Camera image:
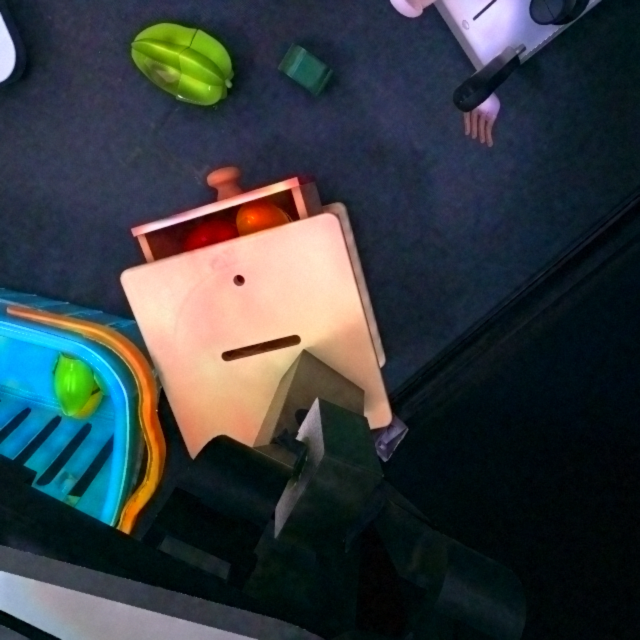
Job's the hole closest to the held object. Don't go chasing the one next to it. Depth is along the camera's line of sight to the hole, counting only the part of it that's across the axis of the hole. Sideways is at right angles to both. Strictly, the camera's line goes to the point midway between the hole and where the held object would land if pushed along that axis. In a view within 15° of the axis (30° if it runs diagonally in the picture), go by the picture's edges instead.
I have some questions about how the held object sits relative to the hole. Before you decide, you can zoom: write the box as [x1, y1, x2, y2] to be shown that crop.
[150, 370, 420, 640]
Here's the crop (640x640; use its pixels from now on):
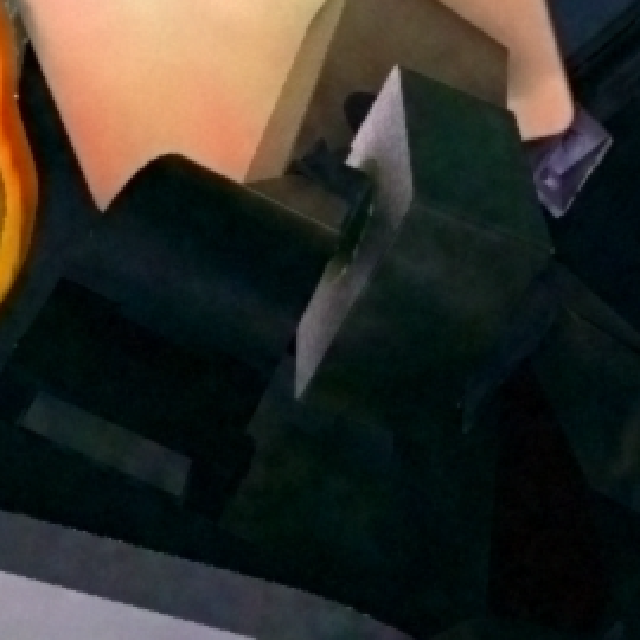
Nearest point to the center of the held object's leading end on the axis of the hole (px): (360,325)
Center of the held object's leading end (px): (359,335)
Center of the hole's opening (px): (341,348)
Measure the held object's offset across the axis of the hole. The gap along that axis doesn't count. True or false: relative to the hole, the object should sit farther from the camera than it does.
True
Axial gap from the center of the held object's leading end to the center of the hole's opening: 5.5 mm
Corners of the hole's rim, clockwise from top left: (302,235), (412,307), (388,483), (253,398)
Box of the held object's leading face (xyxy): [294, 237, 429, 452]
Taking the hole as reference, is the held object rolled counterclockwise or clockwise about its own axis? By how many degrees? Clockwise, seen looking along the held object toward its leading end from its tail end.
Counterclockwise, 9°
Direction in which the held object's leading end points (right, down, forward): [-0.45, 0.85, 0.28]
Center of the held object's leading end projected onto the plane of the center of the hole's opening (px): (340,358)
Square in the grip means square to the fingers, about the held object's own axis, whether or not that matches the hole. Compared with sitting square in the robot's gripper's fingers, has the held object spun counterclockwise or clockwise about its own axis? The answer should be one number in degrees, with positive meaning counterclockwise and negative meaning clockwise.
+10
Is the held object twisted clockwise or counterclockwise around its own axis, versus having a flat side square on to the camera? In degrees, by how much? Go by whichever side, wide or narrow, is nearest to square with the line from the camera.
Counterclockwise, 22°
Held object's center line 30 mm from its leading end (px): (447,185)
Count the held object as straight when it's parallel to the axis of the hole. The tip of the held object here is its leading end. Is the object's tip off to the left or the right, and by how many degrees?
The right, 9°
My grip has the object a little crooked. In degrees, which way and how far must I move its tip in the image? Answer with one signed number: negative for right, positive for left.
9°
